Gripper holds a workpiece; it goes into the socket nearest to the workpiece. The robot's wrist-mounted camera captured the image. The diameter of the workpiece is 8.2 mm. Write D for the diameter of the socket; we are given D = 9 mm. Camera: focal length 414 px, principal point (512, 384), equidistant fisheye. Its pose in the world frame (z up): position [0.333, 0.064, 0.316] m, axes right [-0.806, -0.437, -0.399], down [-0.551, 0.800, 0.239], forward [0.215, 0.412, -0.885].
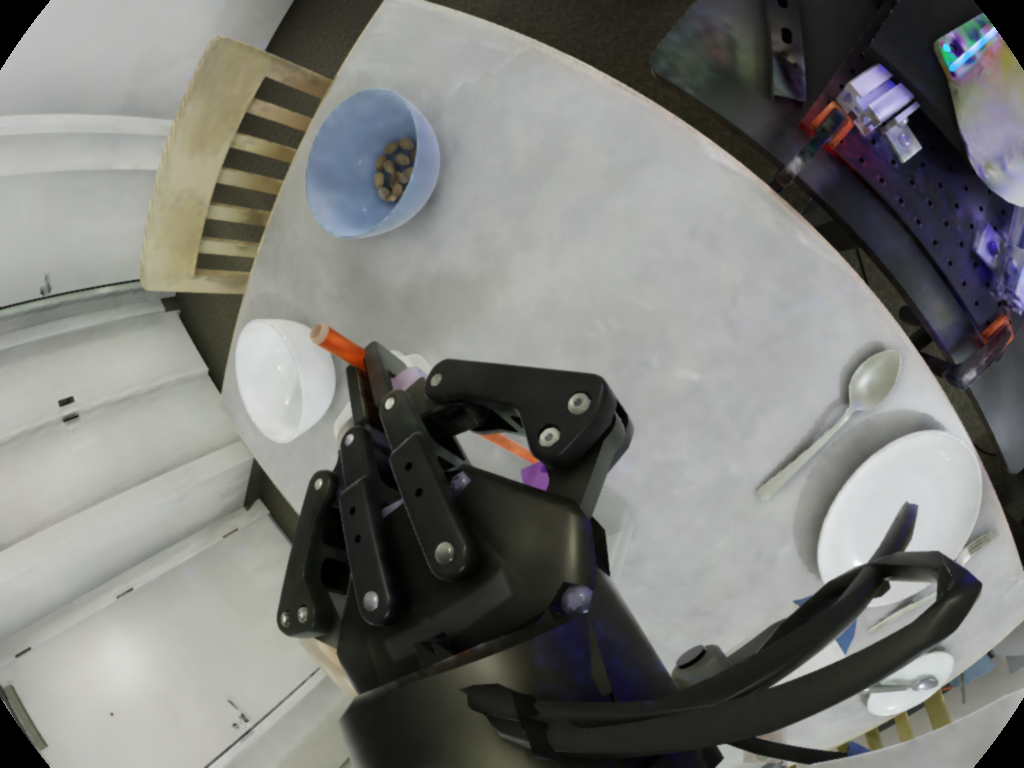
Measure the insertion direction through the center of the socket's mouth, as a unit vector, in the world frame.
[-0.57, 0.39, -0.72]
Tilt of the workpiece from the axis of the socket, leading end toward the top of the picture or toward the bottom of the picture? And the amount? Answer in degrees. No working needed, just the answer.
1 deg up
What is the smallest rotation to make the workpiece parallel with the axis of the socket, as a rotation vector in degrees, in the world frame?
[-1, 14, 8]
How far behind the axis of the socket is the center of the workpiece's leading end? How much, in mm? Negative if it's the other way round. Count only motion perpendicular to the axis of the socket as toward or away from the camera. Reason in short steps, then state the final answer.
Leading end at (534, 459), socket at (545, 468)
Gap along the axis ≈ 10.6 mm
Pushed straight in, it lands at (541, 463)
Its miss has a component of 6.1 px away from the viewer
Scale that way ≈ 0.95 px/mm
Offset = 6.1 / 0.95 = 6.4 mm
Answer: 6.4
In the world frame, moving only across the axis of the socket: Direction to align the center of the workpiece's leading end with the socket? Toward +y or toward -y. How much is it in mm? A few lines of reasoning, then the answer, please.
Move toward the bottom of the picture ≈ 1.8 mm, along [-0.09, 0.85, 0.52]
Move away from the viewer ≈ -6.4 mm, along [0.81, 0.36, -0.45]
y: 1.8 × 0.85 + -6.4 × 0.36 = -0.8 mm
Answer: 0.8 mm -y
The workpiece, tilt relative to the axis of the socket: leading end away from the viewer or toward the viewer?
away
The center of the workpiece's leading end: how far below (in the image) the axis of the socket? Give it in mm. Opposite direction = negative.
-1.8
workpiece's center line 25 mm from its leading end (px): (523, 452)
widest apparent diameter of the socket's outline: 11 px
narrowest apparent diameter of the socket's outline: 9 px
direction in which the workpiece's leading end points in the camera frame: [0.39, 0.35, 0.85]
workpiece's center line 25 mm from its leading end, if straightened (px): (516, 448)
